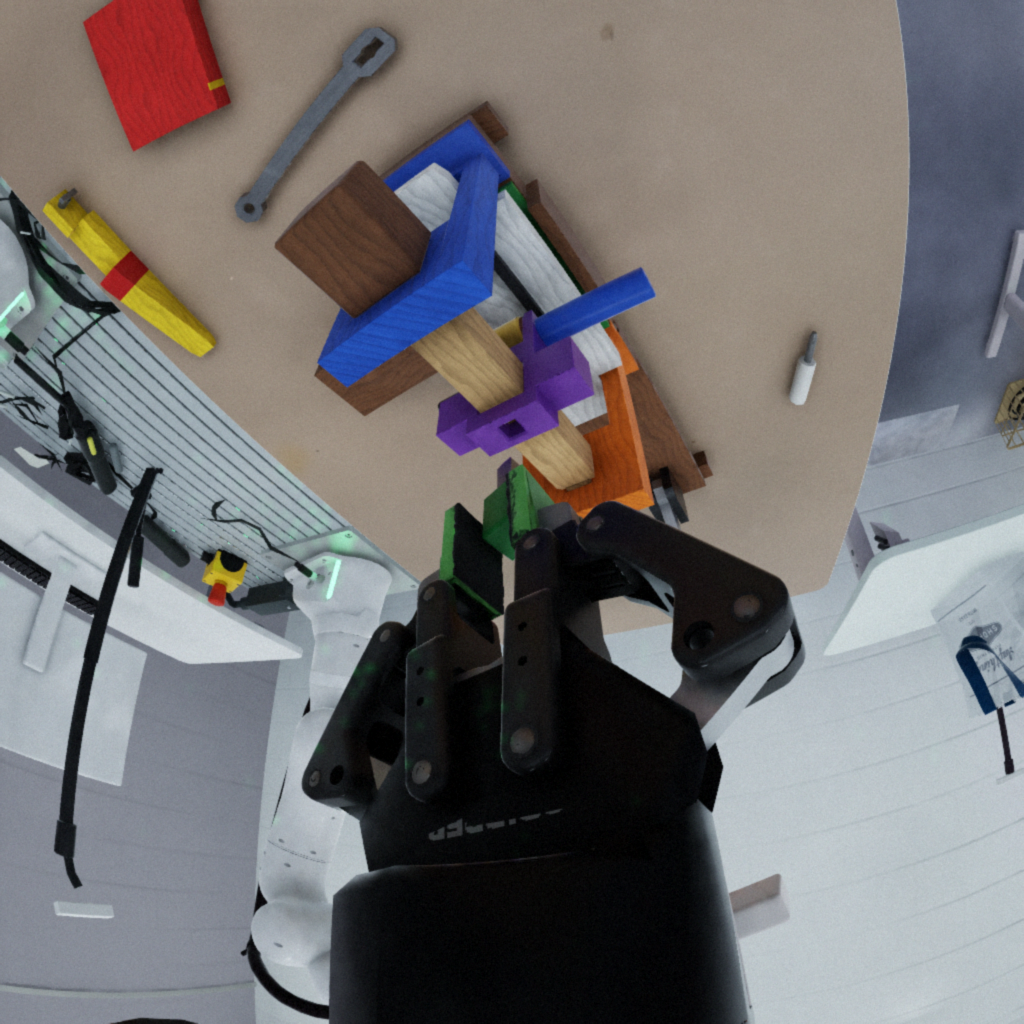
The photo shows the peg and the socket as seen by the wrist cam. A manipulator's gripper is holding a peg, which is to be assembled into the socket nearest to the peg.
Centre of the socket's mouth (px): (511, 430)
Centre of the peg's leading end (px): (510, 464)
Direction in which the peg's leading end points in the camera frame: [-0.02, -0.56, 0.83]
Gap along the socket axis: 11.7 mm
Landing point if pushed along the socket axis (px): (510, 443)
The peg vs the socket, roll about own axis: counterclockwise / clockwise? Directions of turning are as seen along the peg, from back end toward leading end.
Counterclockwise
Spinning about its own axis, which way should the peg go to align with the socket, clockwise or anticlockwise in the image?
It should go clockwise.
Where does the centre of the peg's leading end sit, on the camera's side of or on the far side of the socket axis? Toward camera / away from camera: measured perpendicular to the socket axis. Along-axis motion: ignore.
Far side
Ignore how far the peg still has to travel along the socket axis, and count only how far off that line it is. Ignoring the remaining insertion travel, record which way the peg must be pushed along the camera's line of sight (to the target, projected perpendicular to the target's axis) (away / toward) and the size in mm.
Toward, 8.3 mm
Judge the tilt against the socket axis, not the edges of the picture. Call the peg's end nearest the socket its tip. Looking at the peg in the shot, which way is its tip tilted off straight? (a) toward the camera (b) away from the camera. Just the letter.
b
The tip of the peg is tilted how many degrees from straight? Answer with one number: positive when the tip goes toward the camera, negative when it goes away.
-21.6°
